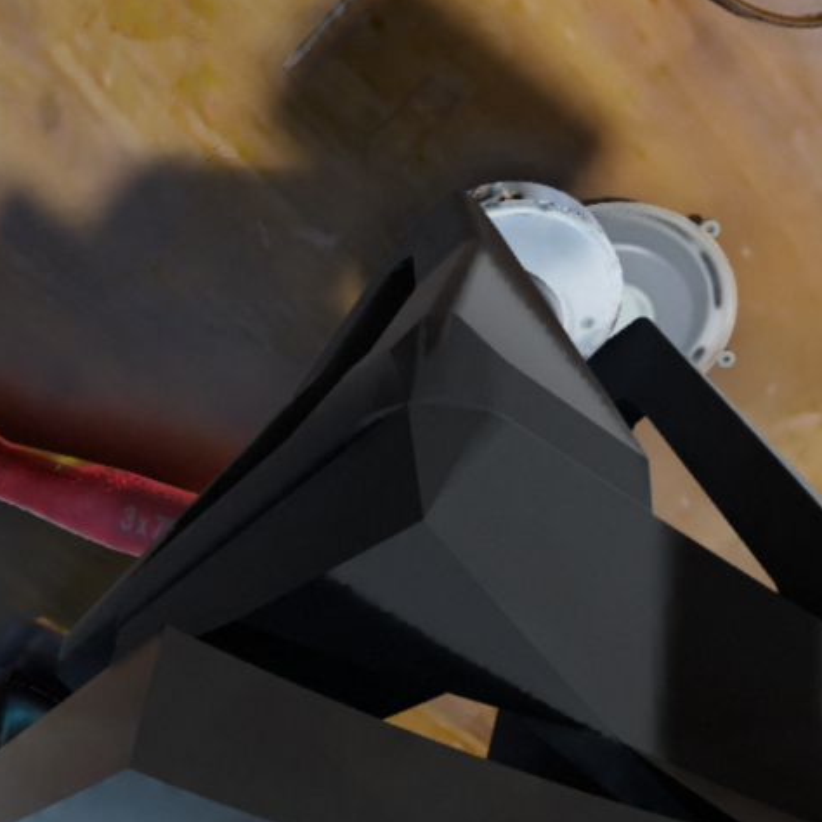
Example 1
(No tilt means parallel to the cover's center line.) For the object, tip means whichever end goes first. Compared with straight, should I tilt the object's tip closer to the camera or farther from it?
Farther from the camera.
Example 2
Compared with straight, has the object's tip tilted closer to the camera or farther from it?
Closer to the camera.
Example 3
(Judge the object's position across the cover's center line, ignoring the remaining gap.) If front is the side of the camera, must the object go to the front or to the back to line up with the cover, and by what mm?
To the back, 13 mm.
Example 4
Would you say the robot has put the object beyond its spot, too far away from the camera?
No
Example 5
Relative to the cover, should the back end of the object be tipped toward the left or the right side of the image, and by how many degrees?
Toward the left side, 7 degrees
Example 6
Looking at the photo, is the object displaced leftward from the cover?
Yes
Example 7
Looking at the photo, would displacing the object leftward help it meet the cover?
No
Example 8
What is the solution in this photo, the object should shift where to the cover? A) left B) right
B
